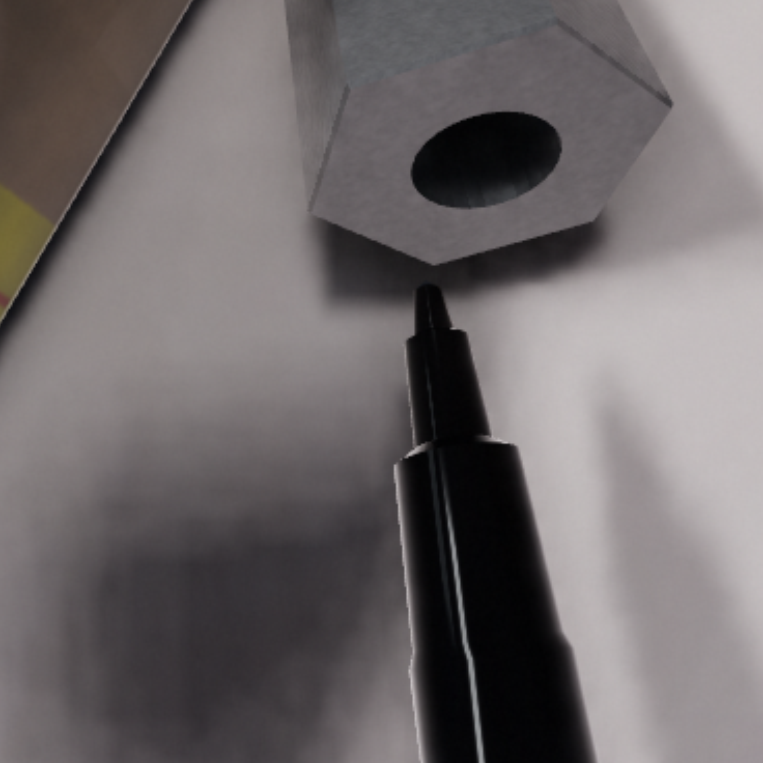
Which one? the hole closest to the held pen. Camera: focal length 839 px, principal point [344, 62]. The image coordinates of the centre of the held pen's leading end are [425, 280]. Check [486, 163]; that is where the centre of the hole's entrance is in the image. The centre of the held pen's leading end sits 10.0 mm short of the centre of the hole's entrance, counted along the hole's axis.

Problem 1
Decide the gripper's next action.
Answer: Swing the held pen's back end 3° to the right and 7° toward the viewer, pivoting on its leading end. Shift the held pen 0.82 cm to the right. Then slide it straight in.
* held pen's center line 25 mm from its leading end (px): [482, 608]
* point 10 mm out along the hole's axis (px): [513, 251]
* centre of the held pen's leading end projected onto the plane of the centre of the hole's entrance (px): [406, 190]
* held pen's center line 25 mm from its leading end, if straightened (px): [494, 599]
